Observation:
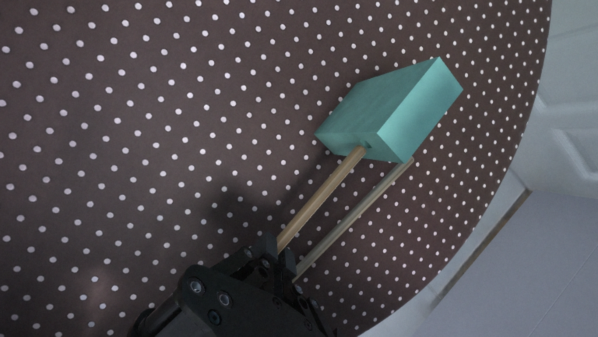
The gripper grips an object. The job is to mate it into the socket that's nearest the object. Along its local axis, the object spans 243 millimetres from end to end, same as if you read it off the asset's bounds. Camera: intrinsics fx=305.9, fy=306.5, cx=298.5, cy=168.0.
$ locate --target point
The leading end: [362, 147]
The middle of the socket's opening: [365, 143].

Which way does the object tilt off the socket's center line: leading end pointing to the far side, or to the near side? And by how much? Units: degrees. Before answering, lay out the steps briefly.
If it were straight, the object would be seen about 71° from end-on
It's seen about 75° from end-on
Its back end leans 75 - 71 = 4° to the far side, so its leading end points to the near side
Answer: Near side, 4°
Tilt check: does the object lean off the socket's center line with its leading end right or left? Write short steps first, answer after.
Leading end at [362, 147]
50 mm back along its center line: [301, 218]
If it were straight, that would be at [303, 219]
The difference has a component of 2.7 px left
At about 1.93 px/mm, that's 2.7 / 1.93 = 1.4 mm
Its back end leans asin(1.4 / 50) = 2° that way, so its leading end points right
Answer: Right
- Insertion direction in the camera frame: [0.64, -0.76, 0.14]
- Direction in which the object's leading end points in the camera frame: [0.66, -0.75, 0.07]
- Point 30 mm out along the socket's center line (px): [330, 186]
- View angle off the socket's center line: 71°
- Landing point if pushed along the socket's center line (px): [364, 144]
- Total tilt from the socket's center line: 4°
